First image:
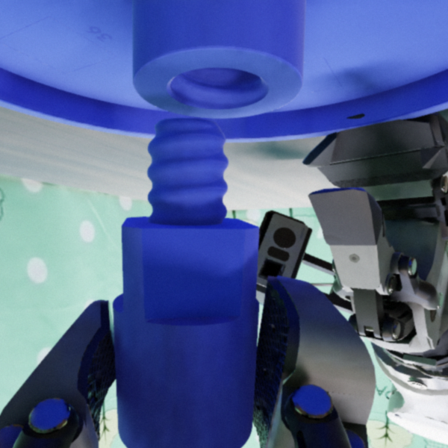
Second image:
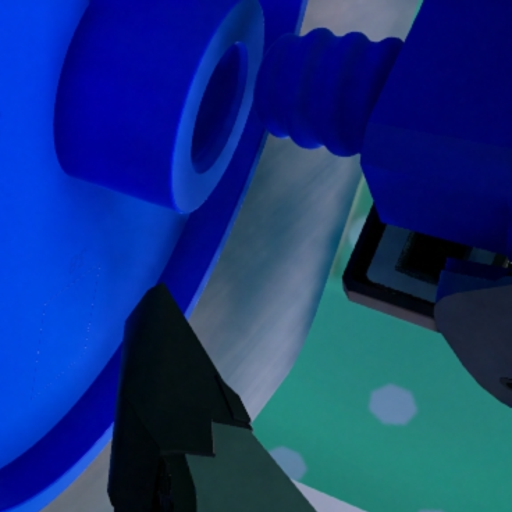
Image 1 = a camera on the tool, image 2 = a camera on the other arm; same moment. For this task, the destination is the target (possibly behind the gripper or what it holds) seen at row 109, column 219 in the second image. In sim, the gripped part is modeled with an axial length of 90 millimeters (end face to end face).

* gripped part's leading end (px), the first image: (188, 123)
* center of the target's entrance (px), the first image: (218, 91)
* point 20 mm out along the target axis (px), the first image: (216, 169)
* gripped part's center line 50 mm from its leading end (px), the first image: (186, 302)
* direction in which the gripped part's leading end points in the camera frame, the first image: [0.02, -0.97, -0.25]
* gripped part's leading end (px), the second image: (271, 79)
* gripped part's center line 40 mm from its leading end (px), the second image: (496, 121)
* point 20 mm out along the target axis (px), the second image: (320, 136)
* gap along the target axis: 7.7 mm
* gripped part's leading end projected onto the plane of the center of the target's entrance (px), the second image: (233, 70)
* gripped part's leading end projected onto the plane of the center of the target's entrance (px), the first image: (188, 92)

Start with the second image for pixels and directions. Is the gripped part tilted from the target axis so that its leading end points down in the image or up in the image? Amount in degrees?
down, 2.7°

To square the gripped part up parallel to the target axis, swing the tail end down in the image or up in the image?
down

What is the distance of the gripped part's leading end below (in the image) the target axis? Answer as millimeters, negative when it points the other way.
-7.9

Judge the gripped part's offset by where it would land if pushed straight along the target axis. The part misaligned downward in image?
No

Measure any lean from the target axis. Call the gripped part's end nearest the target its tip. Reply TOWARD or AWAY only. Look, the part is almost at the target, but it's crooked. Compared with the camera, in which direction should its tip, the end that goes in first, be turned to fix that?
TOWARD

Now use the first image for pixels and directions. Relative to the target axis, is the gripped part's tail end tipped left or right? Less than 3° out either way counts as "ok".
ok
